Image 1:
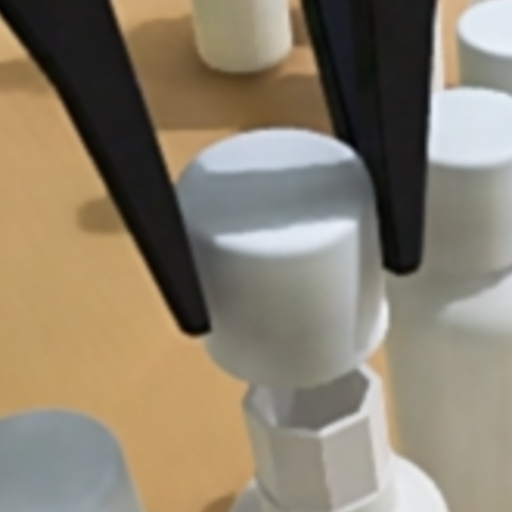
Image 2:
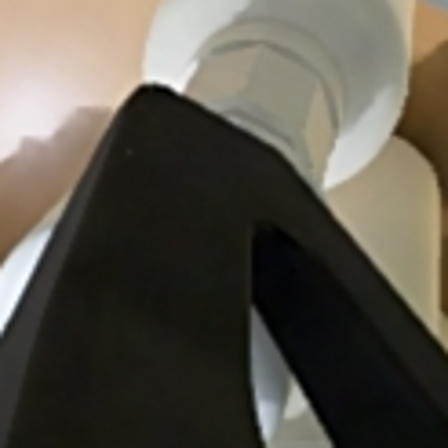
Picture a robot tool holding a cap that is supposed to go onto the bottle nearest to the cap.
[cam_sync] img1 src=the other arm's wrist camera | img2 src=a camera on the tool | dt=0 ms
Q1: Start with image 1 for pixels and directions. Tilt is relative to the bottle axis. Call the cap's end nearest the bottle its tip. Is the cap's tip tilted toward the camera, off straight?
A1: No.
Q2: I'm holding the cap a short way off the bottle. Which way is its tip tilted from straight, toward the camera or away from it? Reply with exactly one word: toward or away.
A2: away
